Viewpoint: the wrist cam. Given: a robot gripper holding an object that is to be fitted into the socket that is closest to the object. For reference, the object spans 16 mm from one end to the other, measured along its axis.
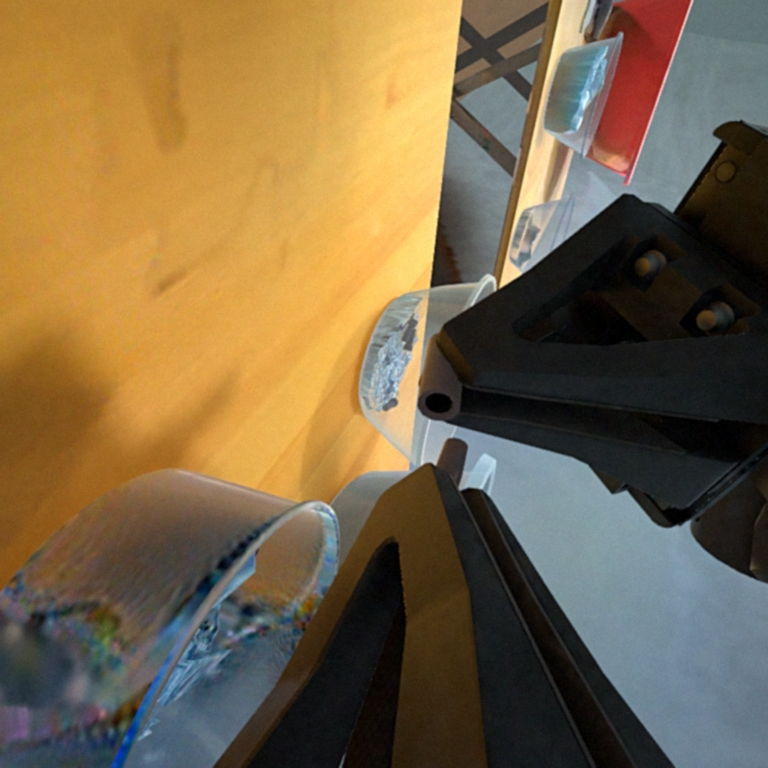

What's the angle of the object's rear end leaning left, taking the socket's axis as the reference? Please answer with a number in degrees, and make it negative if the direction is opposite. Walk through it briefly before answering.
Leading end at [456, 445]
10 mm back along its center line: [443, 489]
If it were straight, that would be at [452, 485]
The difference has a component of 8.2 px left
At about 5.77 px/mm, that's 8.2 / 5.77 = 1.4 mm
Its rear end leans asin(1.4 / 10) = 8° that way, so its leading end points right
So: 8
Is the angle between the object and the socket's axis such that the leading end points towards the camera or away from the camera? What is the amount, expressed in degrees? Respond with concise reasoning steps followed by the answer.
If it were straight, the object would be seen about 45° from end-on
It's seen about 53° from end-on
Its rear end leans 53 - 45 = 8° away from the camera, so its leading end points towards the camera
So: towards, 8 degrees
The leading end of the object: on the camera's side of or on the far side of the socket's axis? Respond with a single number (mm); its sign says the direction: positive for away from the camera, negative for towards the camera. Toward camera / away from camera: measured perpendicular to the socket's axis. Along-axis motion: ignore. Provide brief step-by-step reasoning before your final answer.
Leading end at [456, 445], socket at [438, 405]
Gap along the axis ≈ 7.2 mm
Pushed straight in, it lands at [458, 419]
Its miss has a component of 11.7 px away from the camera
Scale that way ≈ 3.81 px/mm
Offset = 11.7 / 3.81 = 3.1 mm
So: 3.1
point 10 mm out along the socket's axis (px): [433, 441]
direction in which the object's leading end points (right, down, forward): [0.31, -0.70, 0.64]
